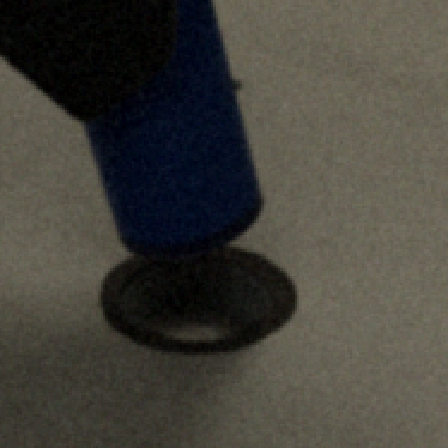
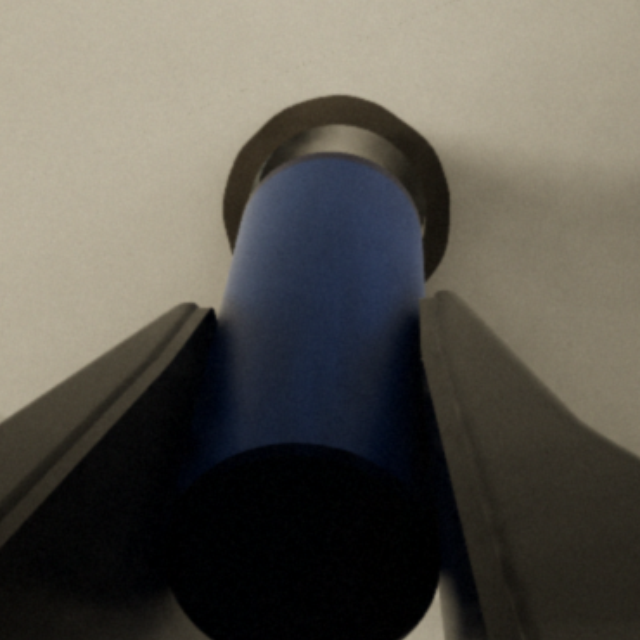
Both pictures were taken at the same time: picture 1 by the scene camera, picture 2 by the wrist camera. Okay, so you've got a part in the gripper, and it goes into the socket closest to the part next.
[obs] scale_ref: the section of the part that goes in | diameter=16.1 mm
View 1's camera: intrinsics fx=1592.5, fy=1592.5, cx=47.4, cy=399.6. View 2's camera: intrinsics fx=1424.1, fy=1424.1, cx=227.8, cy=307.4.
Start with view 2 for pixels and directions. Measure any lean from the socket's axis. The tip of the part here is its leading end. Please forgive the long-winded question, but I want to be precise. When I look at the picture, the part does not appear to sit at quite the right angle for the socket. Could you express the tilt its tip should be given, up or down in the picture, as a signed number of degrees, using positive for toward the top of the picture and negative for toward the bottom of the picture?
-14°
